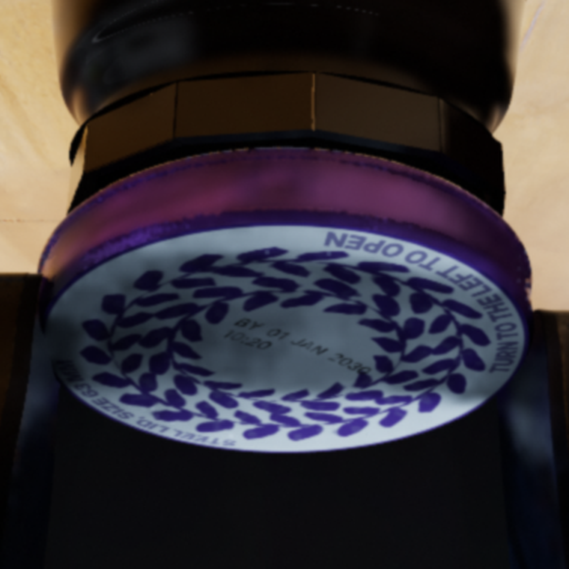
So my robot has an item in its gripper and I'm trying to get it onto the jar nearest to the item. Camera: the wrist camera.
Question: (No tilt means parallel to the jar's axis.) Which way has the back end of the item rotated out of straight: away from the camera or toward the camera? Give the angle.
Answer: Toward the camera, 15°
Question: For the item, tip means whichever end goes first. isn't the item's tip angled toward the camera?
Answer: no
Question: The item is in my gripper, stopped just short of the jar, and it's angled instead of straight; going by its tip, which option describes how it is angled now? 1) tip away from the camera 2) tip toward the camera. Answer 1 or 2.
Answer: 1
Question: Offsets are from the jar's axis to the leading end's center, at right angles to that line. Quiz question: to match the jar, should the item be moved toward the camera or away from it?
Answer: Toward it
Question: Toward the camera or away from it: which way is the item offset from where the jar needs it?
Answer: Away
